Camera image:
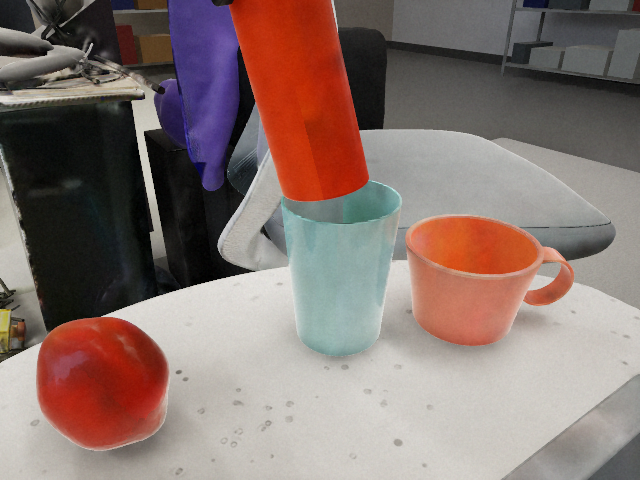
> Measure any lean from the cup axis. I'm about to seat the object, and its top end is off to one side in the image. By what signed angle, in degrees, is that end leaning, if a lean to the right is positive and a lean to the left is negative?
-10°
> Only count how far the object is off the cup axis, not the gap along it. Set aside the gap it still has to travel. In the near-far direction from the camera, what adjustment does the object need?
Move it farther from the camera.
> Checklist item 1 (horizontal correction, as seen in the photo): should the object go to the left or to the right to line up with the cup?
Right
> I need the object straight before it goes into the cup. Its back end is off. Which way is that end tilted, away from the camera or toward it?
Away from the camera.
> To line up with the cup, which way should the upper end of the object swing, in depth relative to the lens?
Toward the lens
